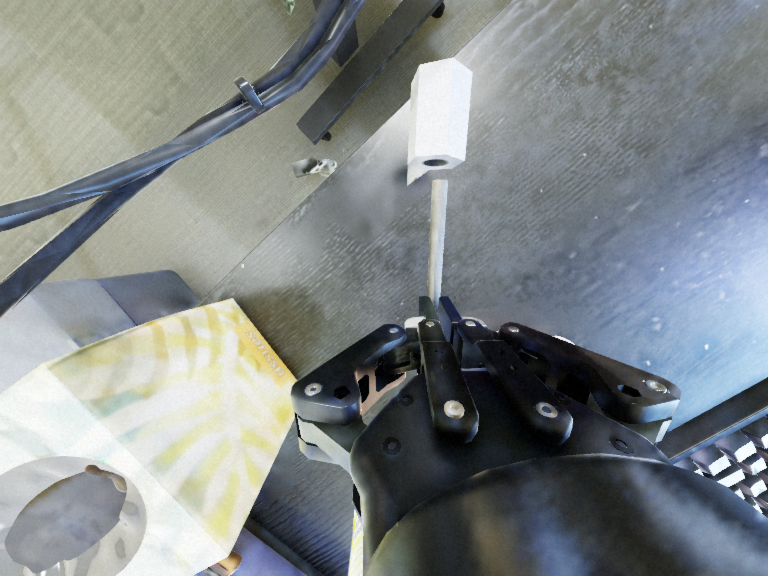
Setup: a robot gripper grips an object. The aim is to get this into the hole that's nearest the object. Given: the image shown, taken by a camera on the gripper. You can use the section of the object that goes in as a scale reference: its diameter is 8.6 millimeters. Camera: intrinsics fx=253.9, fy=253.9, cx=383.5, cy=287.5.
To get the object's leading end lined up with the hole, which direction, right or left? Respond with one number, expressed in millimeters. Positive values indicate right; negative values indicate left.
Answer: -3.5
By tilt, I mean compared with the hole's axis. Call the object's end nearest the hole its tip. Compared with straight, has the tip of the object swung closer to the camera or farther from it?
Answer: closer
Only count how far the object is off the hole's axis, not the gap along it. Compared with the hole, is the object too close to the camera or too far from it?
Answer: Too close
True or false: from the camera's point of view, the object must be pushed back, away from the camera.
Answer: True
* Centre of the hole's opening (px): [435, 162]
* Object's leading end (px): [440, 179]
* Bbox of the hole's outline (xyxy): [423, 159, 446, 166]
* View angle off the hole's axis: 75 degrees
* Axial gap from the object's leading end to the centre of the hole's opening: 10.2 mm
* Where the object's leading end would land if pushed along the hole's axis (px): [441, 160]
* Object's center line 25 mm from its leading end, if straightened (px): [436, 225]
